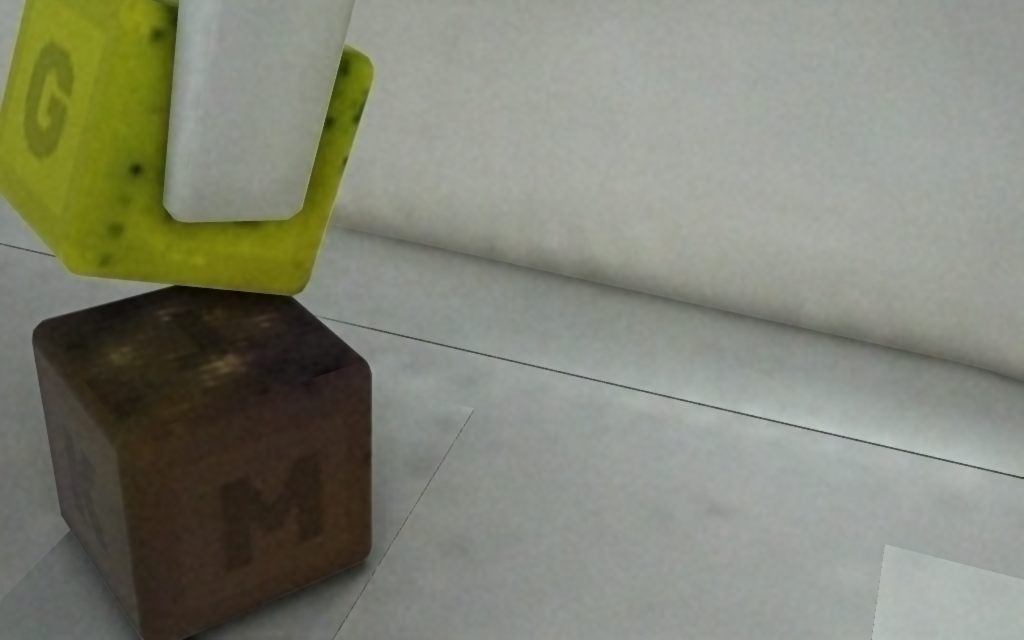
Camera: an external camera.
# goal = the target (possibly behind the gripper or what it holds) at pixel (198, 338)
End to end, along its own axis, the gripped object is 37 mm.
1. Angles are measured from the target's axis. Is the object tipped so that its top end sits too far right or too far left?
right

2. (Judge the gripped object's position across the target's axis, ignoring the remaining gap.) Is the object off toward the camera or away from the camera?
away from the camera

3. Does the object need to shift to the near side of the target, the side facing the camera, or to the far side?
near

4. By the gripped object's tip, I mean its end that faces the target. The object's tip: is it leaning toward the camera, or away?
toward

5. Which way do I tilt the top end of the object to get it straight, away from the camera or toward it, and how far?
Toward the camera, 8 degrees

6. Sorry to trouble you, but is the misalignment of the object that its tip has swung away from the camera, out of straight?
No

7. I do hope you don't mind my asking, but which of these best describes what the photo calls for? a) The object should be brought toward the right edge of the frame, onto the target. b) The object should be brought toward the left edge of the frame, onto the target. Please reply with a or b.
a
